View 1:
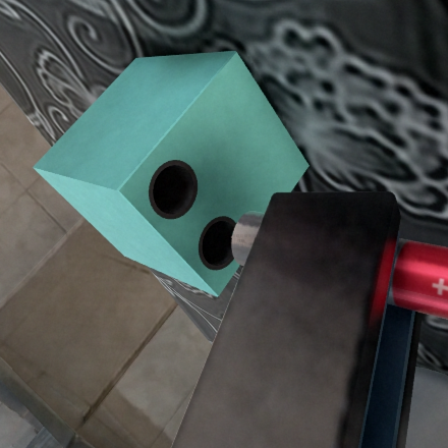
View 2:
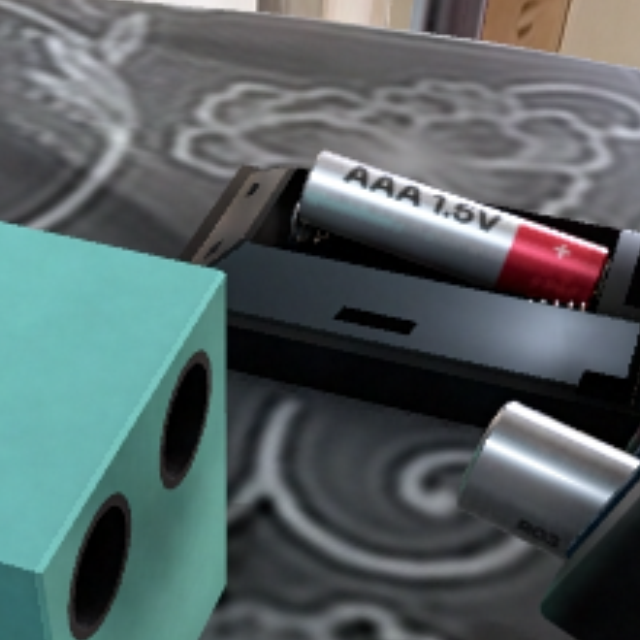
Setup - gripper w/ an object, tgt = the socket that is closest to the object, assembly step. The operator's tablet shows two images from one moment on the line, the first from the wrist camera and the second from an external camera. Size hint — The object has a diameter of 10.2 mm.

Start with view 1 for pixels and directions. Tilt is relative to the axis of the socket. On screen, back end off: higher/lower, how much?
Higher, 3°
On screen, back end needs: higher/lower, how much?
Lower, 3°
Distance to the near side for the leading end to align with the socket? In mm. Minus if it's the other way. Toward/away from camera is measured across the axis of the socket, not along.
-1.9
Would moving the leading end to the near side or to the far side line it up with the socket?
Far side
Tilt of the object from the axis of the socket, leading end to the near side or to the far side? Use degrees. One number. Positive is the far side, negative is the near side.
-11
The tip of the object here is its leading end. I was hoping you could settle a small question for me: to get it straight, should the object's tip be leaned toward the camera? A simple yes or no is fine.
No
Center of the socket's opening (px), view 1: (174, 189)
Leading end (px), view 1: (245, 237)
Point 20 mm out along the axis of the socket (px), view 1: (232, 203)
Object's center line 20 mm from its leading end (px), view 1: (343, 259)
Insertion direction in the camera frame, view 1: [-0.65, -0.11, 0.75]
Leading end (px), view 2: (479, 452)
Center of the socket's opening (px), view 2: (186, 420)
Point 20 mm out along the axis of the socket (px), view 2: (387, 471)
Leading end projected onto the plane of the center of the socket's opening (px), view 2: (181, 379)
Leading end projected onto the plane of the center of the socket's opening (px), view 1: (160, 212)
